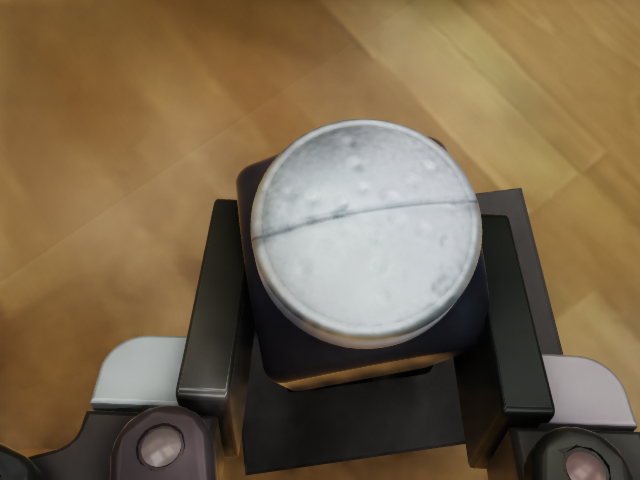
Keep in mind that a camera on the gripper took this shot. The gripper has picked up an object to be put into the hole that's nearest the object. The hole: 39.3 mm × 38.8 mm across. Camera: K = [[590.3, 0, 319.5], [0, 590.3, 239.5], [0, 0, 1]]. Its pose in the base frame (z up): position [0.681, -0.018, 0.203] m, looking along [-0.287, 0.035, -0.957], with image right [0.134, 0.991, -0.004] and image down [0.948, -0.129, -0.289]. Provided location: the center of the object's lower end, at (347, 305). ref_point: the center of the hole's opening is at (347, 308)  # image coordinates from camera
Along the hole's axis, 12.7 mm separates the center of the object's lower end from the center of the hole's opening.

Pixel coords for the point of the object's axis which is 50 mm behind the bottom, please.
(366, 253)
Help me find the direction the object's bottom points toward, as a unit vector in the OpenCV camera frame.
[-0.02, 0.27, 0.96]
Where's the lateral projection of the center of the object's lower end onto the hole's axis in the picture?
(349, 298)
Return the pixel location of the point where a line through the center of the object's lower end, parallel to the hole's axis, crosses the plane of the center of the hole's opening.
(345, 314)
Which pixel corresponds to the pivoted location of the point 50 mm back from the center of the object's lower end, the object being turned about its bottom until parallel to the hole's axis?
(360, 247)
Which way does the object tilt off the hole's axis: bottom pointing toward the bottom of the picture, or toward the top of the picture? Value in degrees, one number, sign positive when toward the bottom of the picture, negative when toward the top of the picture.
-1
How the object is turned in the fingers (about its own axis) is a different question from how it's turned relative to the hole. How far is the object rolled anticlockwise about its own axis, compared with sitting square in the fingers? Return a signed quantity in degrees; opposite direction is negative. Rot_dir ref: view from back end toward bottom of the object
+13
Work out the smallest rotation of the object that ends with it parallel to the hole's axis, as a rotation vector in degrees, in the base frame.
[1, -1, 0]
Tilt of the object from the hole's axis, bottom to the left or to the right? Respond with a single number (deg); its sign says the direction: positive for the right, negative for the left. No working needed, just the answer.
-1
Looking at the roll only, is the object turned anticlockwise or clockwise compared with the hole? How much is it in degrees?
Anticlockwise, 3 degrees
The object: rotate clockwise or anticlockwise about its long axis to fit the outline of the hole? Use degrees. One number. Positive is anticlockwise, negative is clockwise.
-3
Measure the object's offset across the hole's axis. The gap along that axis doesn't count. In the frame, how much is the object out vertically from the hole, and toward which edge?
2 mm, toward the bottom edge
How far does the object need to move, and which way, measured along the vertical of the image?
2 mm toward the top
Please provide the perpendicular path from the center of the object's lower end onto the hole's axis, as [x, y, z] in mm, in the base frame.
[-1.5, 0.8, 0.0]
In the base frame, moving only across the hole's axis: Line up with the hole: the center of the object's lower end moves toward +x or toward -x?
-x
